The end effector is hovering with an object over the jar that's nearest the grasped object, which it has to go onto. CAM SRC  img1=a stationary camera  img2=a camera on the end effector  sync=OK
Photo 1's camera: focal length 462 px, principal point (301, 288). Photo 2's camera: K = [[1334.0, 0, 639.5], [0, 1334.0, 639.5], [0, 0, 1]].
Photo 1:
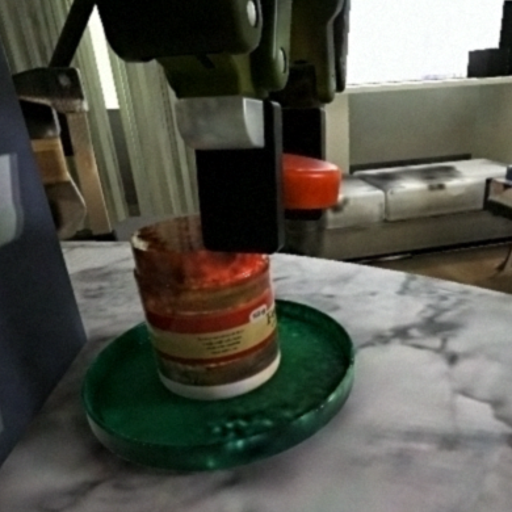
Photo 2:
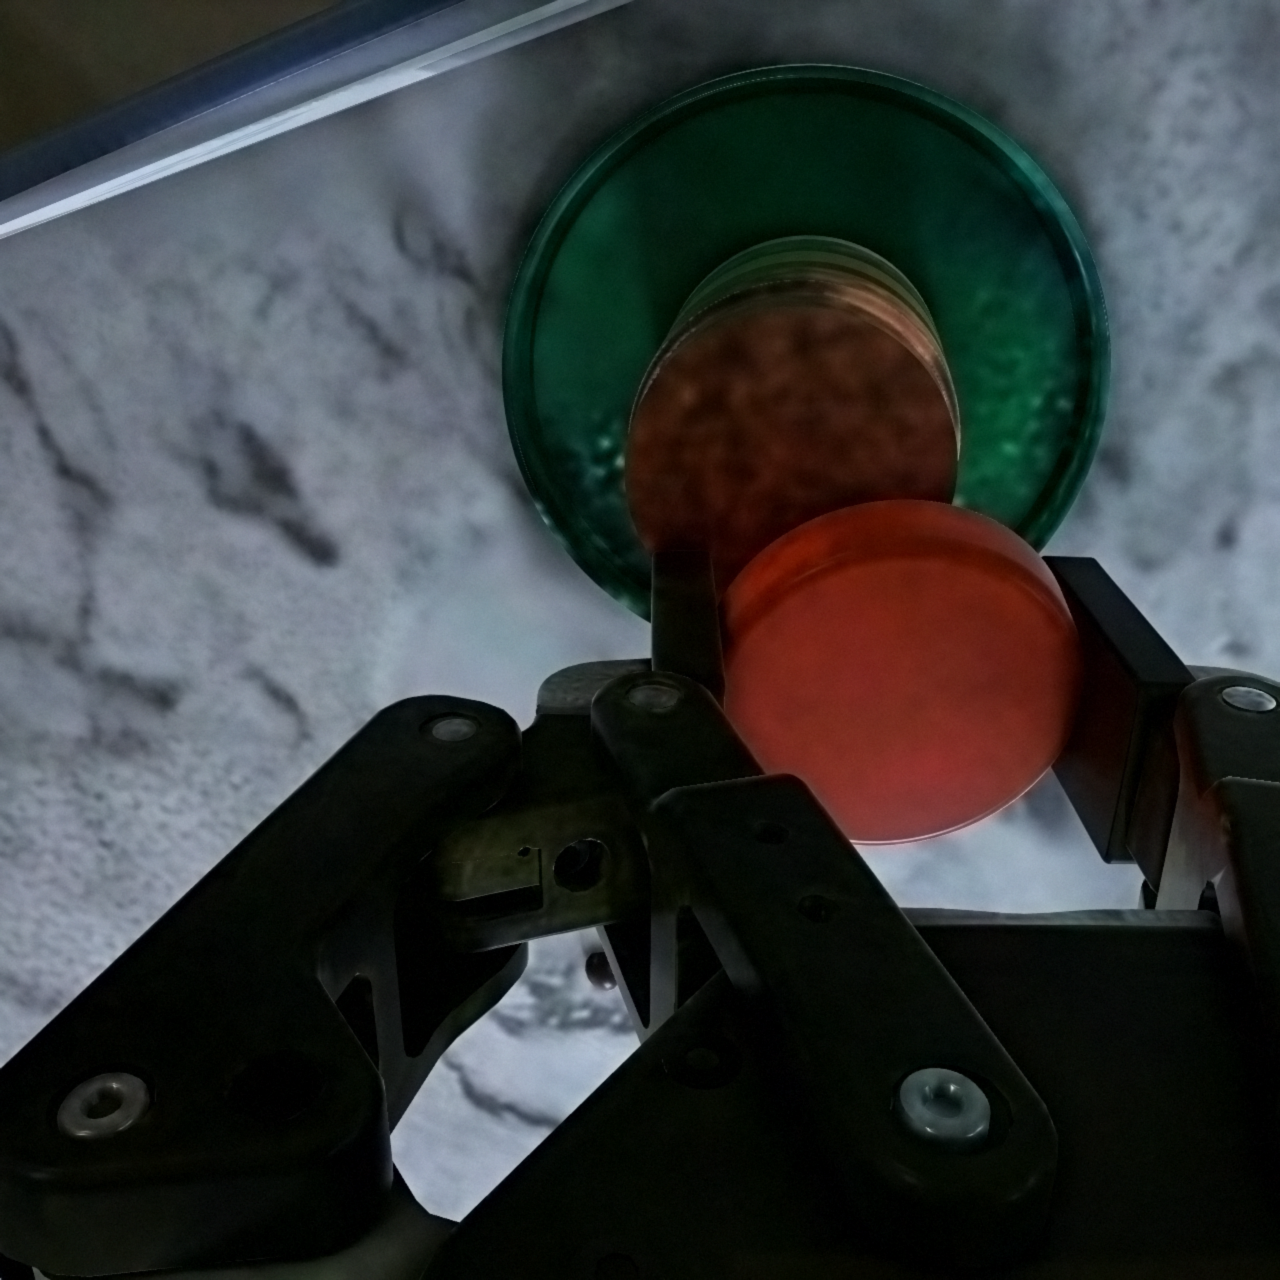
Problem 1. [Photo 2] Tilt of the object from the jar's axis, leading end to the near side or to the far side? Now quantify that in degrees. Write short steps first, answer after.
Leading end at (882, 659)
10 mm back along its center line: (895, 710)
If it were straight, that would be at (888, 698)
The difference has a component of 12.7 px to the far side
At about 7.84 px/mm, that's 12.7 / 7.84 = 1.6 mm
Its rear end leans asin(1.6 / 10) = 9° that way, so its leading end points to the near side
Answer: Near side, 9°

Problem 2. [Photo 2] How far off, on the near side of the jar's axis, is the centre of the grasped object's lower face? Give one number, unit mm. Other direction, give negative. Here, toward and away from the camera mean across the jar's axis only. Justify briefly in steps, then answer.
Photo 2: leading end at (882, 659), jar at (788, 474)
Photo 1: leading end at (268, 192), jar at (196, 230)
Let g be the gap along the axis, d the offset away from photo 2's camera, and s the offset to the right in photo 2
s ≈ 9.4 mm
In photo 2 it looks 21.9 mm out along the axis: 0.31 g + 0.95 d - 0.09 s = 21.9
In photo 1 it looks 8.8 mm out along the axis: 0.96 g - 0.1 d + 0.26 s = 8.8
Solving: g = 8.8 mm, d = 21.1 mm
Answer: -21.1

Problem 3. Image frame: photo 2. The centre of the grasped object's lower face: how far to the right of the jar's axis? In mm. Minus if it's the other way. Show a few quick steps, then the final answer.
Leading end at (882, 659), jar at (788, 474)
Gap along the axis ≈ 8.8 mm
Pushed straight on, it lands at (878, 628)
Its miss has a component of 78.2 px right
Scale that way ≈ 8.28 px/mm
Offset = 78.2 / 8.28 = 9.4 mm
Answer: 9.4

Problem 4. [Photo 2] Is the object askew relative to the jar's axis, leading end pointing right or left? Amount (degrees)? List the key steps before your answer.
Leading end at (882, 659)
10 mm back along its center line: (895, 710)
If it were straight, that would be at (888, 698)
The difference has a component of 6.2 px right
At about 9.03 px/mm, that's 6.2 / 9.03 = 0.7 mm
Its rear end leans asin(0.7 / 10) = 4° that way, so its leading end points left
Answer: Left, 4°
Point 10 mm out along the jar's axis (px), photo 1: (191, 198)
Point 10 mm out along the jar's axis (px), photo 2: (787, 502)
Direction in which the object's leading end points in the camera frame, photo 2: [0.01, -0.56, 0.83]
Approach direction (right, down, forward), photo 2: [0.10, -0.43, 0.90]
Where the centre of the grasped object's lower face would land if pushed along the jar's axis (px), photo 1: (270, 220)
